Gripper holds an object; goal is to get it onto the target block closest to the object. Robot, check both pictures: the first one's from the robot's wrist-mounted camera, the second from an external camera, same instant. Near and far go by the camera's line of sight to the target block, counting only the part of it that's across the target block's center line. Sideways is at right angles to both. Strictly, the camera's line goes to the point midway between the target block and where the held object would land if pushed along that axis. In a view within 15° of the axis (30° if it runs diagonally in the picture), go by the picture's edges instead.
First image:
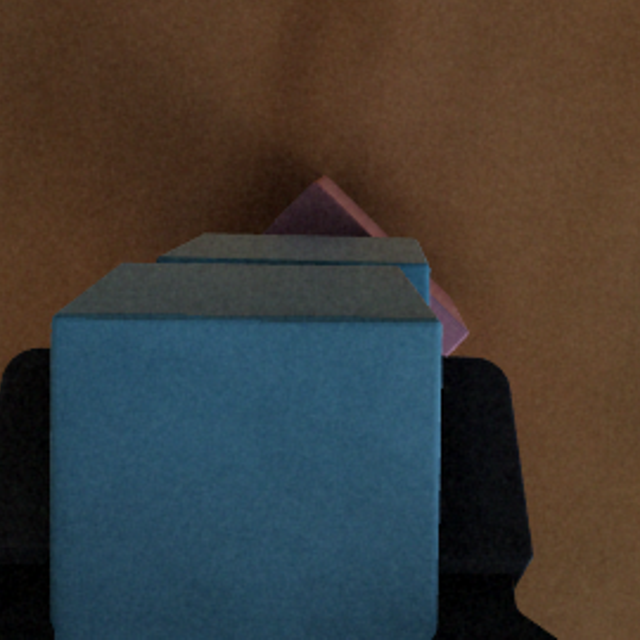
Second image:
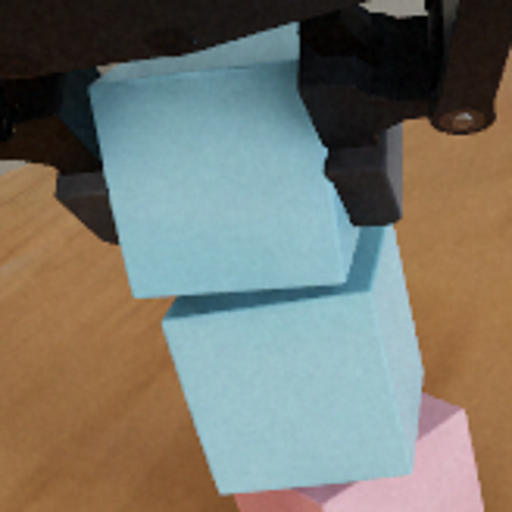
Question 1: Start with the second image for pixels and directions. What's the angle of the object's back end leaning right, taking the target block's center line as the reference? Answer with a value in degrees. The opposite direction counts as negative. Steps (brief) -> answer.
Leading end at (258, 247)
30 mm back along its center line: (224, 46)
If it were straight, that would be at (209, 48)
The difference has a component of 15.0 px right
At about 7.27 px/mm, that's 15.0 / 7.27 = 2.1 mm
Its back end leans asin(2.1 / 30) = 4° that way, so its leading end points left
=> +4
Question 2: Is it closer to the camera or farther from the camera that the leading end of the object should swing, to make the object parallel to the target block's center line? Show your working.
If it were straight, the object would be seen about 70° from end-on
It's seen about 68° from end-on
Its back end leans 70 - 68 = 2° closer to the camera, so its leading end points farther from the camera
=> Closer
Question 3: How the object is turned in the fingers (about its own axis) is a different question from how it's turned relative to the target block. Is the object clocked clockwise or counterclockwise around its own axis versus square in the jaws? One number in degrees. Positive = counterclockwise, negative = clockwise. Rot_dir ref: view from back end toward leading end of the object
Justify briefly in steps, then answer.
Across its leading end, its midline runs from (162, 255) to (358, 240)
Square in the fingers, that would run from (163, 255) to (358, 240)
So it's rolled about 1° counterclockwise
=> +1
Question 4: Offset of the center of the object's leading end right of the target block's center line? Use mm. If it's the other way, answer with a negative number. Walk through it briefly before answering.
Leading end at (258, 247), target block at (282, 260)
Gap along the axis ≈ 2.6 mm
Pushed straight on, it lands at (262, 263)
Its miss has a component of 20.0 px left
Scale that way ≈ 6.76 px/mm
Offset = 20.0 / 6.76 = 3.0 mm
=> -3.0
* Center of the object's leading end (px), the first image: (258, 403)
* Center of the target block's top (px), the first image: (288, 397)
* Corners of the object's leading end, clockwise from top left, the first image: (118, 261), (401, 265), (397, 543), (117, 539)
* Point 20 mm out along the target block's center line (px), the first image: (270, 453)
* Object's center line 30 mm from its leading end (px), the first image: (243, 510)
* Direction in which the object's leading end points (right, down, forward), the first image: [0.01, -0.04, 1.00]
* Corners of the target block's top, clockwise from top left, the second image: (211, 236), (391, 208), (372, 290), (157, 320)
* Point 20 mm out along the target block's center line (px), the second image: (250, 130)
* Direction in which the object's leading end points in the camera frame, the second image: [0.09, 0.90, 0.42]
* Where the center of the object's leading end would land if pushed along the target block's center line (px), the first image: (261, 397)
